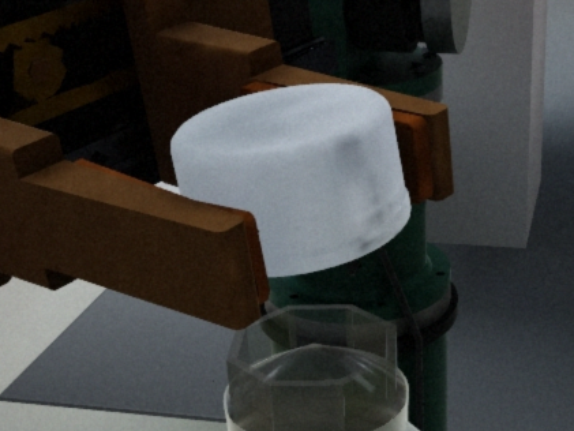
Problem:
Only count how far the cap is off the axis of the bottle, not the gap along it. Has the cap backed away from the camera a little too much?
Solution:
Yes
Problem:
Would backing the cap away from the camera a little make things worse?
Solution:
Yes
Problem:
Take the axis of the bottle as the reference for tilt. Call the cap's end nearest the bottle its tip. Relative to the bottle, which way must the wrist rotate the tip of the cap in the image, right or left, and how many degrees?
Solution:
Left, 7 degrees
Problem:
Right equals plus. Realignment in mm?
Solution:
0.8 mm
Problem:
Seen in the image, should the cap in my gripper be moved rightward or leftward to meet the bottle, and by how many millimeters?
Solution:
Rightward, 0.8 mm
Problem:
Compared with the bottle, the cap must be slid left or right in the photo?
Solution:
Right
